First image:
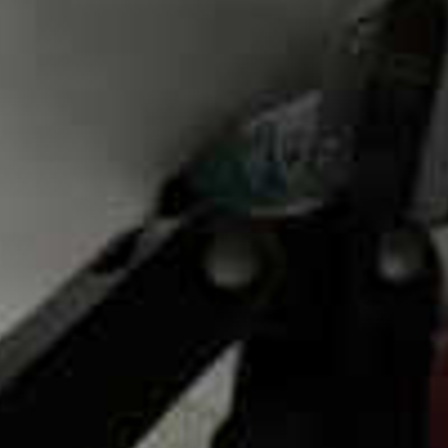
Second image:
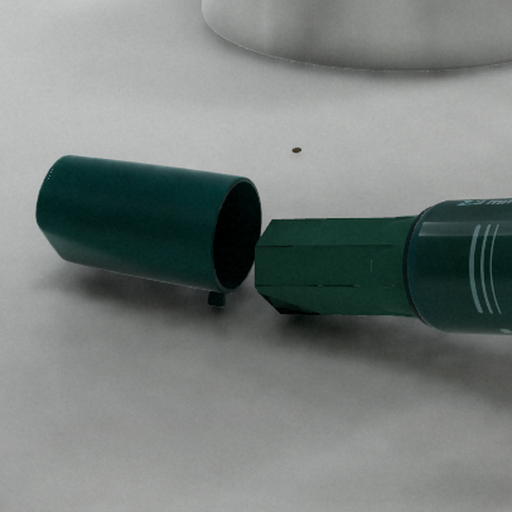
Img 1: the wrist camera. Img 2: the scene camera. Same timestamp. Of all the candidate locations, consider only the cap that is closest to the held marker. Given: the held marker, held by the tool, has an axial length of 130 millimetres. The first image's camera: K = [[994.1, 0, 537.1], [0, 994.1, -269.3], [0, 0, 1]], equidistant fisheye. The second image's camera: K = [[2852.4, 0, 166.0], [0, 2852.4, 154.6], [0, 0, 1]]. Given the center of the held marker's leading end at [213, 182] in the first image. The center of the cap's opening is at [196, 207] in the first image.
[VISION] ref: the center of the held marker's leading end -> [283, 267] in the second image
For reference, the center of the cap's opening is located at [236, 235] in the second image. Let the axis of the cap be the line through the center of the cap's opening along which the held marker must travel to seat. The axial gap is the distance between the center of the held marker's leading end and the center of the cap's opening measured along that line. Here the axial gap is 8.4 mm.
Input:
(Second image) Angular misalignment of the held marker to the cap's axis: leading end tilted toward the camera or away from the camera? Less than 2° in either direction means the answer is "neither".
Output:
away
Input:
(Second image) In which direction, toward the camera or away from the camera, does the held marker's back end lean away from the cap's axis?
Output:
toward
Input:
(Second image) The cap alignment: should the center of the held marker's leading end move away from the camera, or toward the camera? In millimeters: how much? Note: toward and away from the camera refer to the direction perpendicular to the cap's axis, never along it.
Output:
toward, 0.6 mm
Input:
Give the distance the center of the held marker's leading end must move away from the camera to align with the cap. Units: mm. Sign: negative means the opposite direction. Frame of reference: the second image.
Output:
-0.6
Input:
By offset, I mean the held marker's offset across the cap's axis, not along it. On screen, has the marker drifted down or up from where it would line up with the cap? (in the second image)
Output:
Down
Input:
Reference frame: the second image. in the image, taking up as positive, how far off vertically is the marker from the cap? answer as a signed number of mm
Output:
-3.6 mm
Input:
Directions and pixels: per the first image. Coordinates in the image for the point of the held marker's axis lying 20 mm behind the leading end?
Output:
[251, 171]
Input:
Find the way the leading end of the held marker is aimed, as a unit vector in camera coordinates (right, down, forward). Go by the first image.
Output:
[-0.65, 0.47, 0.60]
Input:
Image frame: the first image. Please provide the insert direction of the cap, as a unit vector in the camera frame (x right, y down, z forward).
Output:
[-0.53, 0.70, 0.48]
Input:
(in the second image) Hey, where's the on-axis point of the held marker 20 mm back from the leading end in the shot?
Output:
[390, 266]
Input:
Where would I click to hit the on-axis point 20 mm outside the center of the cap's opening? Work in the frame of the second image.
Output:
[354, 255]
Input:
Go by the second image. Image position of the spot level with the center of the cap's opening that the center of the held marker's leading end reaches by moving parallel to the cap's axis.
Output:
[234, 258]
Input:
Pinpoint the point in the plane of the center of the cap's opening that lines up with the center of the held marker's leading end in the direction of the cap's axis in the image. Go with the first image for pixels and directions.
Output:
[203, 195]
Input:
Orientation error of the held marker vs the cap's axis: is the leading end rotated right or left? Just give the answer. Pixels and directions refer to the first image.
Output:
left
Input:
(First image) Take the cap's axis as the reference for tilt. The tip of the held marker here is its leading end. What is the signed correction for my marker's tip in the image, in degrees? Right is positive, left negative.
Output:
9.1°
